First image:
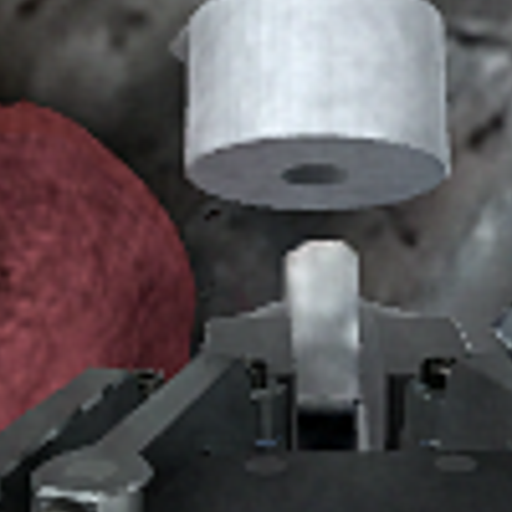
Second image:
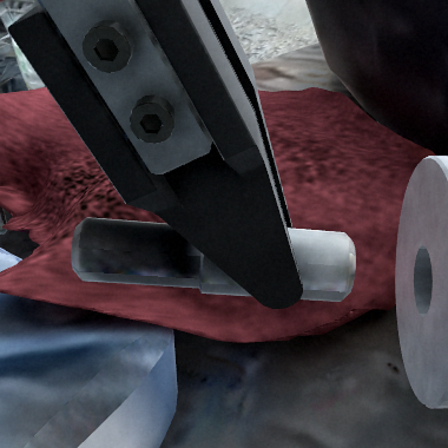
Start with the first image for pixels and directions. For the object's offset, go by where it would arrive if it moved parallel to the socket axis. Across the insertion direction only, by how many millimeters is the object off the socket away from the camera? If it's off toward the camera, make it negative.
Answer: -3 mm
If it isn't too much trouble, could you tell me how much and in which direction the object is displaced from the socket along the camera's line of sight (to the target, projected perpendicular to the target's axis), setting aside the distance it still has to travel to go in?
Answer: 3 mm toward the camera
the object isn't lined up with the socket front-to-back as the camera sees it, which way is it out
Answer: forward, toward the camera
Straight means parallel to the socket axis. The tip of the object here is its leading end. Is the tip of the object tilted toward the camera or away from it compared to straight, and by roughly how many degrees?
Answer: Away from the camera, 5°
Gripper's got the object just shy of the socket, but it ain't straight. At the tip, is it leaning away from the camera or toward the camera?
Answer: Away
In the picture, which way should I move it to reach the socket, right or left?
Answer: left
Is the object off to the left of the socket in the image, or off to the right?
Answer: It's off to the right.
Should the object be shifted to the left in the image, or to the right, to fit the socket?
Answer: It should be shifted to the left.
